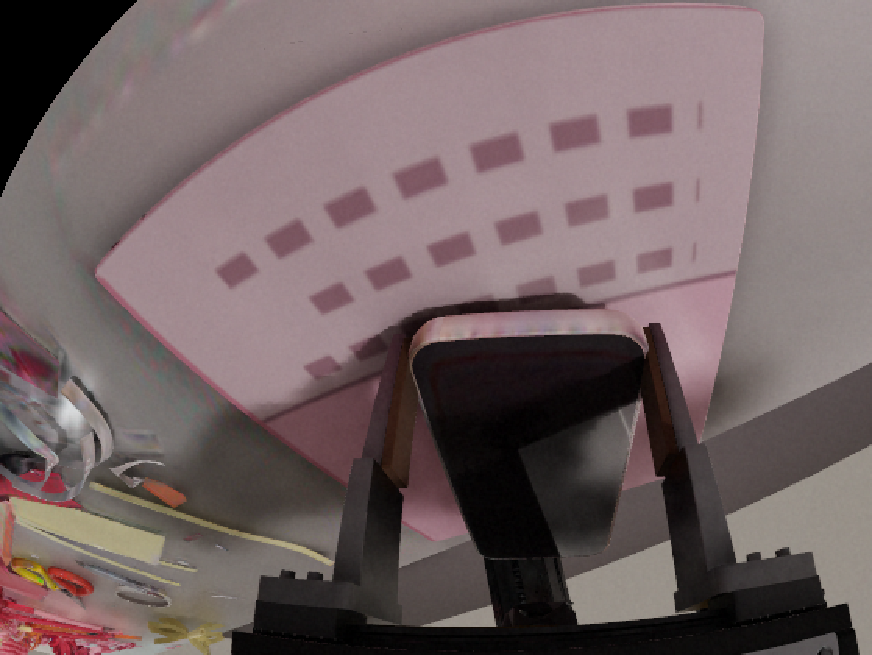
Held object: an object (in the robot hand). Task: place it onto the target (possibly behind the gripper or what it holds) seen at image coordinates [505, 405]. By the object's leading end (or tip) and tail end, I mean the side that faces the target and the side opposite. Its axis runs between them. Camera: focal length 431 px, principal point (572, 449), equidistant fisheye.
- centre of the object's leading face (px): (536, 461)
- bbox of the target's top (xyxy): [88, 9, 767, 543]
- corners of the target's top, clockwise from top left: (88, 274), (767, 9), (693, 470), (432, 543)
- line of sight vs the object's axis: 55°
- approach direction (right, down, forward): [-0.24, -0.85, 0.47]
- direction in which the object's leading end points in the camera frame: [-0.07, -0.80, 0.60]
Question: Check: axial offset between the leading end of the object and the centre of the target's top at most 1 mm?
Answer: no
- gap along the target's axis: 24.8 mm
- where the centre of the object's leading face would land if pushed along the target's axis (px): (526, 416)
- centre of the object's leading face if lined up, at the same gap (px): (514, 453)
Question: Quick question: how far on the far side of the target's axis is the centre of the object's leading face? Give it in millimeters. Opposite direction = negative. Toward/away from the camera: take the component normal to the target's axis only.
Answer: 12.1
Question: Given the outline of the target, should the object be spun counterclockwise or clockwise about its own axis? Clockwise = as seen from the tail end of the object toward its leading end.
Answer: counterclockwise
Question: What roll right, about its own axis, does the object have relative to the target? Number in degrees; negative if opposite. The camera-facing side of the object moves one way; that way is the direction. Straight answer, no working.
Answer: 11
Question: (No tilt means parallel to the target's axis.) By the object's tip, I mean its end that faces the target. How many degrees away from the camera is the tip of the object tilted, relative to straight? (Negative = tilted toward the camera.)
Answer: 9°
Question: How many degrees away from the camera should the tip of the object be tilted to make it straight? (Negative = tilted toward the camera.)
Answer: -9°
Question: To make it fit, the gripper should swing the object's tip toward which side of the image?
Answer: Left
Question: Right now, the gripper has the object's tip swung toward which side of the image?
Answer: Right
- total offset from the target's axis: 14.7 mm
